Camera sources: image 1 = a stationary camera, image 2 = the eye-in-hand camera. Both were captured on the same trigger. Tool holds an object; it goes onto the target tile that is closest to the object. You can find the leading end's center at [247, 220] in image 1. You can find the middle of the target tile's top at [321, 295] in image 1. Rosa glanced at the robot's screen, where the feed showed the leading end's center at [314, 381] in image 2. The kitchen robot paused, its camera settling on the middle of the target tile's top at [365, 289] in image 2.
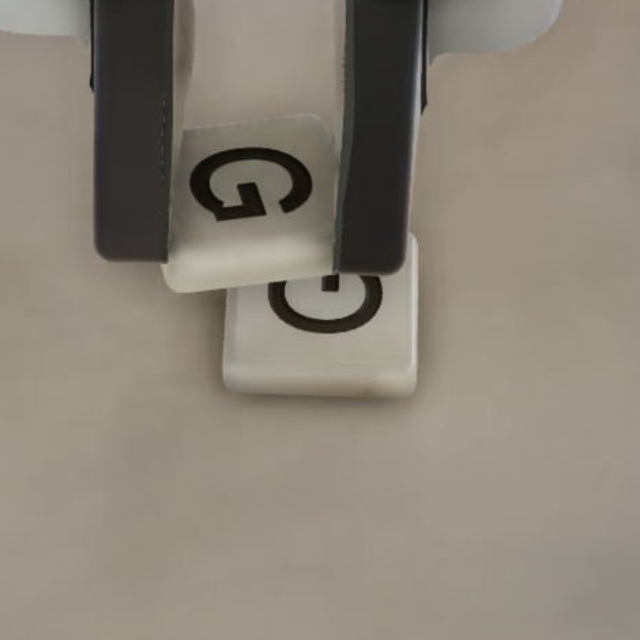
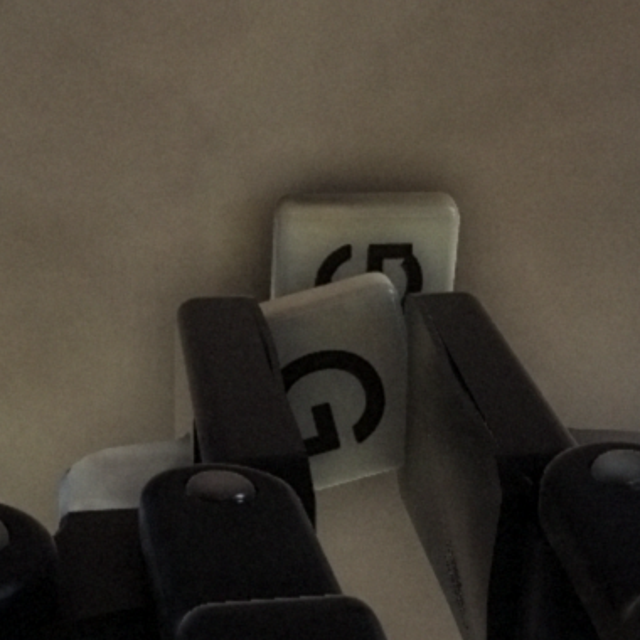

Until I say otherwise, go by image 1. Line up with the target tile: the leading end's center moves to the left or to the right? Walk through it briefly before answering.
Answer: Leading end at [247, 220], target tile at [321, 295]
Gap along the axis ≈ 14.7 mm
Pushed straight on, it lands at [247, 314]
Its miss has a component of 74.1 px to the left
Scale that way ≈ 9.95 px/mm
Offset = 74.1 / 9.95 = 7.4 mm
Answer: right
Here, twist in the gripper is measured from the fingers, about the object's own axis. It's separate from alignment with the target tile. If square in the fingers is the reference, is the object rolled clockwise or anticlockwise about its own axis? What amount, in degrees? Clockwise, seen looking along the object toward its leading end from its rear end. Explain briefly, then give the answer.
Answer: Across its leading end, its midline runs from [149, 231] to [343, 208]
Square in the fingers, that would run from [147, 216] to [346, 224]
So it's rolled about 14° anticlockwise
Answer: 14° anticlockwise
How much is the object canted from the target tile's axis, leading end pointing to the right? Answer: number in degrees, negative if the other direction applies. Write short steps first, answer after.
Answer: Leading end at [247, 220]
10 mm back along its center line: [249, 139]
If it were straight, that would be at [246, 152]
The difference has a component of 2.7 px to the right
At about 10.55 px/mm, that's 2.7 / 10.55 = 0.3 mm
Its rear end leans asin(0.3 / 10) = 2° that way, so its leading end points to the left
Answer: -2
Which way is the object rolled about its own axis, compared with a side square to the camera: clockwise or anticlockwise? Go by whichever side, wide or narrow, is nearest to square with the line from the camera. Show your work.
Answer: Across its leading end, its midline runs from [149, 231] to [343, 208]
Square to the camera, that would run from [147, 216] to [346, 223]
So it's rolled about 14° anticlockwise
Answer: anticlockwise
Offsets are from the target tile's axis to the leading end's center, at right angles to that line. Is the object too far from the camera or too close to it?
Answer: Too close to the camera, by 2.5 mm.
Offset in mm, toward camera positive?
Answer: 2.5 mm
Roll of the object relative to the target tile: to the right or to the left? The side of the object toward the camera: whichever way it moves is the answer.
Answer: right
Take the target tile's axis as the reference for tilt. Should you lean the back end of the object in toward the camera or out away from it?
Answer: toward
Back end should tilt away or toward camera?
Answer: toward
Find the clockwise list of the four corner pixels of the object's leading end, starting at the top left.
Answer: [130, 170], [320, 147], [368, 271], [169, 296]
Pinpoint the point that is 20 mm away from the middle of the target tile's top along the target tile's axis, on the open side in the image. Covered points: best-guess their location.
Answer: [324, 165]
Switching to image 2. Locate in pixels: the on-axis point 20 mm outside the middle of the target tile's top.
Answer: [398, 382]
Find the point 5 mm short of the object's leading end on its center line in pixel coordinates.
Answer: [322, 398]
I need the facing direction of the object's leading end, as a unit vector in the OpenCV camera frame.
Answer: [-0.03, -0.30, 0.95]
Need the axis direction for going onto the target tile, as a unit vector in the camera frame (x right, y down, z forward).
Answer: [-0.01, -0.46, 0.89]
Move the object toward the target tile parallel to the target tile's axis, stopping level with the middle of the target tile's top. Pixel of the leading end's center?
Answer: [295, 313]
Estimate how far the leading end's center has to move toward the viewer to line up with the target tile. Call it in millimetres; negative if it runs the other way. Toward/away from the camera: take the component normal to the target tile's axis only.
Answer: +0.2
